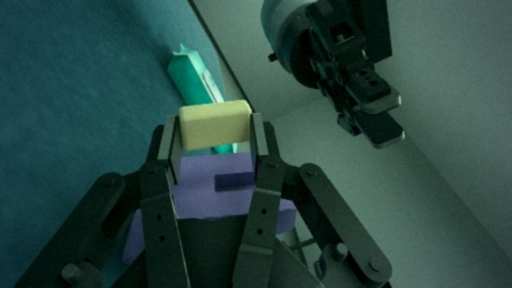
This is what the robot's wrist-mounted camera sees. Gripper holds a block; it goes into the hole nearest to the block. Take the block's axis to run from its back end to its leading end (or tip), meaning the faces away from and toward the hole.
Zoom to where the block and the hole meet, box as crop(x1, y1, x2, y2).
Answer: crop(140, 60, 340, 260)
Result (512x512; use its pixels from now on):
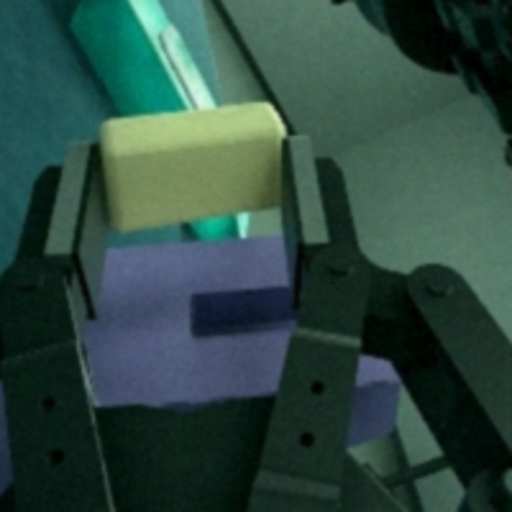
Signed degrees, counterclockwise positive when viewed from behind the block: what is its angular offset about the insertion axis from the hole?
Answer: +10
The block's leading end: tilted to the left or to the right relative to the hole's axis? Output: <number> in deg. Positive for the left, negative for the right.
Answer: 1
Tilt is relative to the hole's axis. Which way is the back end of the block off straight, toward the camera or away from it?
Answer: Away from the camera, by 2°.
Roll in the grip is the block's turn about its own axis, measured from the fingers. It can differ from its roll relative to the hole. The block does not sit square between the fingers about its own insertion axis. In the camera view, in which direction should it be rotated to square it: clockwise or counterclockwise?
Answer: Clockwise
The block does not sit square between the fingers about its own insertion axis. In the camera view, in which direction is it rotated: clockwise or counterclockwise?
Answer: Counterclockwise
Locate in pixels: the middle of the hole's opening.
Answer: (266, 308)
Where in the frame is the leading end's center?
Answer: (196, 207)
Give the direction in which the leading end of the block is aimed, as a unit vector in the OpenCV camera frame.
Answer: [-0.02, 0.82, 0.57]
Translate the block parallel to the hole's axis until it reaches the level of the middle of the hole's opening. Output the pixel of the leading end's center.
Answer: (207, 308)
